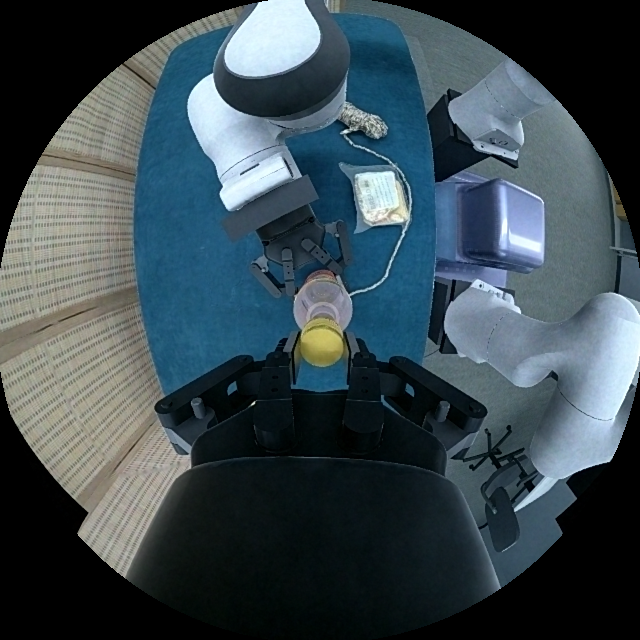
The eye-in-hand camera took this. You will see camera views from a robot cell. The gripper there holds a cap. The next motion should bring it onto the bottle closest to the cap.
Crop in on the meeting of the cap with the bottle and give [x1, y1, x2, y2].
[260, 270, 360, 370]
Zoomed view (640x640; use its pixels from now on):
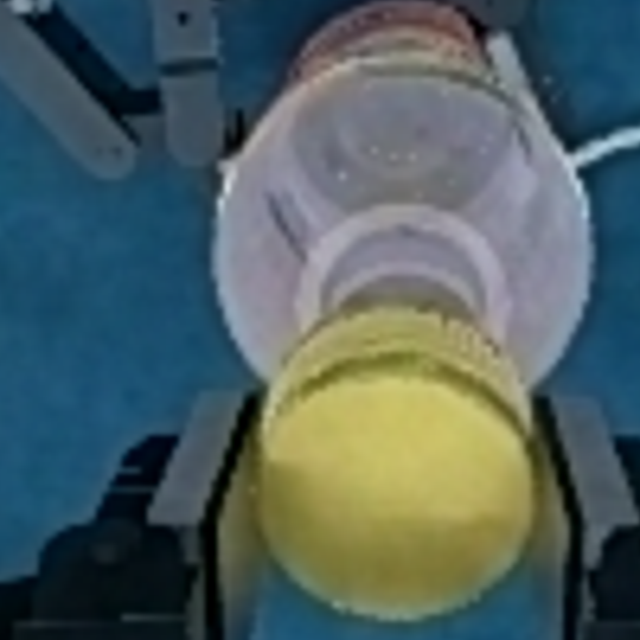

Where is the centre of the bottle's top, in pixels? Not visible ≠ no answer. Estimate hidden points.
(403, 349)

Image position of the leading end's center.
(397, 425)

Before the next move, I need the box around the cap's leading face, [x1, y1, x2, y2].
[265, 299, 528, 543]

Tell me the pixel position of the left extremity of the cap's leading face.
(265, 422)

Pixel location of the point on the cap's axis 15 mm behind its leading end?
(396, 477)

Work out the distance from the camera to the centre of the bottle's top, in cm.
19.9 cm

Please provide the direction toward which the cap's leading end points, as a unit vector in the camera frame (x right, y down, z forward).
[0.01, -0.30, 0.95]

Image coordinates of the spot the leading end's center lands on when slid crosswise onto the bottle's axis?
(401, 444)

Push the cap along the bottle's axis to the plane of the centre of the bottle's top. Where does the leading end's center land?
(400, 333)

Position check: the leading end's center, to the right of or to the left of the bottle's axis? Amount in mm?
0 mm

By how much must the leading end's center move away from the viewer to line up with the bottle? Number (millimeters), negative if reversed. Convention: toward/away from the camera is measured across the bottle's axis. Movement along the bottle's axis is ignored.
2

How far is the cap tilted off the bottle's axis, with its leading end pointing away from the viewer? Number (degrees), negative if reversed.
0
